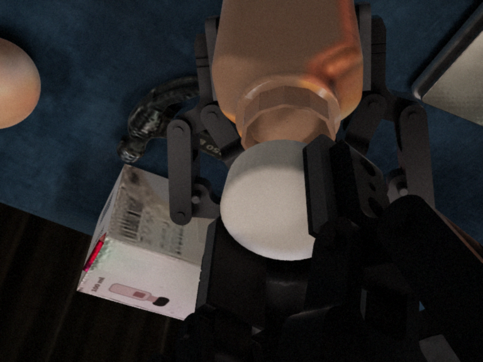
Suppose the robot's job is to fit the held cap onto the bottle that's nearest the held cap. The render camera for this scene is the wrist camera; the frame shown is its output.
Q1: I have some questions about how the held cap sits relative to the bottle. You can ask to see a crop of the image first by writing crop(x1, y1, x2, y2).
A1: crop(140, 60, 370, 290)
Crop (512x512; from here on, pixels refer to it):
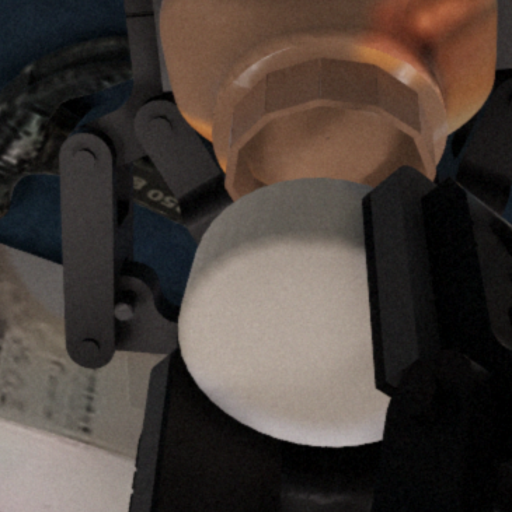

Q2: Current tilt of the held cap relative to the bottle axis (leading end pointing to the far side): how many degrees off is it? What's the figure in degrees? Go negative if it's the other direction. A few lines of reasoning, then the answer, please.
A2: If it were straight, the held cap would be seen about 50° from end-on
It's seen about 39° from end-on
Its rear end leans 50 - 39 = 11° to the near side, so its leading end points to the far side
Final answer: 11

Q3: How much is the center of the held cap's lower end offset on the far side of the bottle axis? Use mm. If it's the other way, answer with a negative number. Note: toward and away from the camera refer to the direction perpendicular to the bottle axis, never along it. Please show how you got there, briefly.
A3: Leading end at (325, 286), bottle at (328, 179)
Gap along the axis ≈ 24.1 mm
Pushed straight on, it lands at (325, 177)
Its miss has a component of 2.2 px to the near side
Scale that way ≈ 4.28 px/mm
Offset = 2.2 / 4.28 = 0.5 mm
Final answer: -0.5

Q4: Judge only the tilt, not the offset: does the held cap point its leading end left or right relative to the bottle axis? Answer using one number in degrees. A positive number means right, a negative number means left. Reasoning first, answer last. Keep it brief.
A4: Leading end at (325, 286)
10 mm back along its center line: (319, 329)
If it were straight, that would be at (324, 338)
The difference has a component of 5.1 px left
At about 6.83 px/mm, that's 5.1 / 6.83 = 0.7 mm
Its rear end leans asin(0.7 / 10) = 4° that way, so its leading end points right
Final answer: 4

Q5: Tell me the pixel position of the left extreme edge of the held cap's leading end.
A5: (193, 279)

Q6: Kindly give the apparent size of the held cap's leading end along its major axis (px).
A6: 268 px

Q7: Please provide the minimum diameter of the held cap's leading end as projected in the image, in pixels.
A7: 204 px

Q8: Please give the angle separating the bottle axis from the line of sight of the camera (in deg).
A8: 44°

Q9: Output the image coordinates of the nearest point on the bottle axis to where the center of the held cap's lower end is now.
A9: (328, 288)
